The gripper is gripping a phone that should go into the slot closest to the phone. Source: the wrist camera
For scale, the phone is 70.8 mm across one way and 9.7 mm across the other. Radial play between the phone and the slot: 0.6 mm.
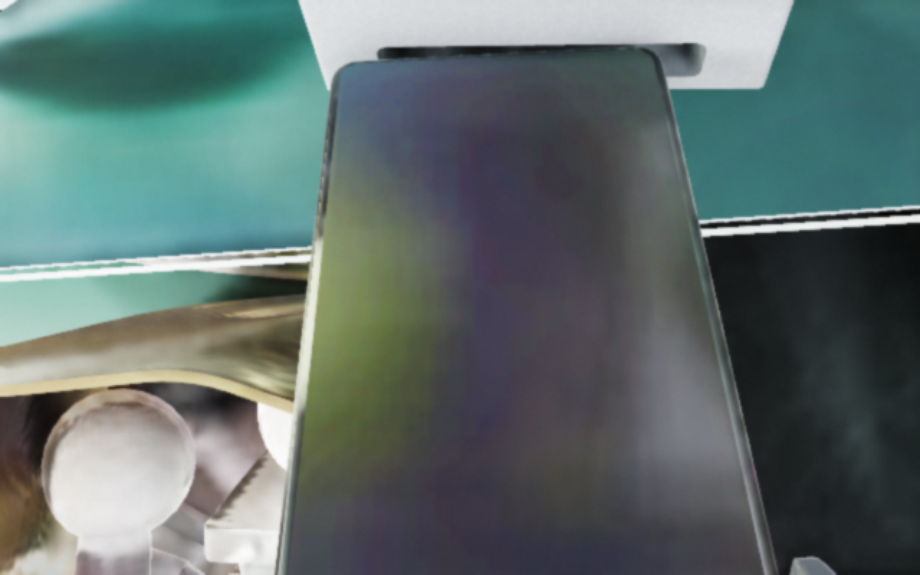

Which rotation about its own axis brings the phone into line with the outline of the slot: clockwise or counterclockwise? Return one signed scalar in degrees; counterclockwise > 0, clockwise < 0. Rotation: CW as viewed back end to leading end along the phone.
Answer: 1
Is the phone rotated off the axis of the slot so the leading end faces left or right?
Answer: Left
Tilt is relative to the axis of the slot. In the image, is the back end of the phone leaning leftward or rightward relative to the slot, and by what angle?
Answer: Rightward, 4°
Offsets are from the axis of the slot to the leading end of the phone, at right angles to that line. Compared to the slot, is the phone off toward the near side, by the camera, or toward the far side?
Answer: Toward the near side, 2.0 mm.
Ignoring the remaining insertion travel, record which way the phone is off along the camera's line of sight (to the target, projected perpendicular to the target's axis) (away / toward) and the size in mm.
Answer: Toward, 2.0 mm
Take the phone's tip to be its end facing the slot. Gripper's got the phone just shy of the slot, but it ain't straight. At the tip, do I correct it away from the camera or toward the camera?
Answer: Toward
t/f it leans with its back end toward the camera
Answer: true
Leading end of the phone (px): [495, 67]
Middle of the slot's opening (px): [538, 62]
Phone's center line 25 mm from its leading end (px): [499, 148]
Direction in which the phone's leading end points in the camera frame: [-0.01, -0.80, 0.59]
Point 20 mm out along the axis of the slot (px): [537, 135]
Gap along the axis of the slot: 3.4 mm
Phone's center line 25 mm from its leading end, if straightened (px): [491, 161]
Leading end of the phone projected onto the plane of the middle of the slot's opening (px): [495, 55]
